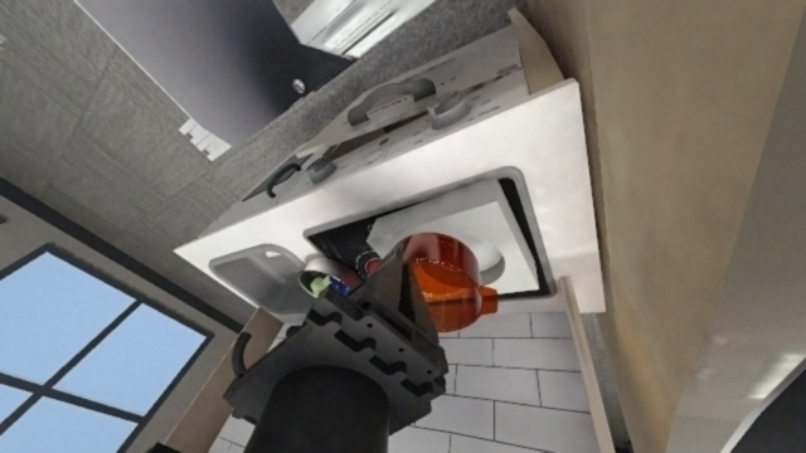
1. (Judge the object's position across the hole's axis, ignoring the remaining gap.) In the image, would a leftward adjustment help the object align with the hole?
No

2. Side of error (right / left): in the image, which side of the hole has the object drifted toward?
Left

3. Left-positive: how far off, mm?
25 mm

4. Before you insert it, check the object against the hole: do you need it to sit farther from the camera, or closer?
Farther

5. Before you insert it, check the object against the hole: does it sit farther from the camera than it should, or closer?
Closer

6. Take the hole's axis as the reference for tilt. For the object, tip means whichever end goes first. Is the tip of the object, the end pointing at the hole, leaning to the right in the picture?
No

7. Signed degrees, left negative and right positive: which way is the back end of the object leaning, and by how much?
+2.3°

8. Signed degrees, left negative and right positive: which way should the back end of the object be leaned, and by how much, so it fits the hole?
-2.3°

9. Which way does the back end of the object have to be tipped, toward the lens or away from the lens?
Away from the lens

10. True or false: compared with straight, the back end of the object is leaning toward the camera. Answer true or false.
true
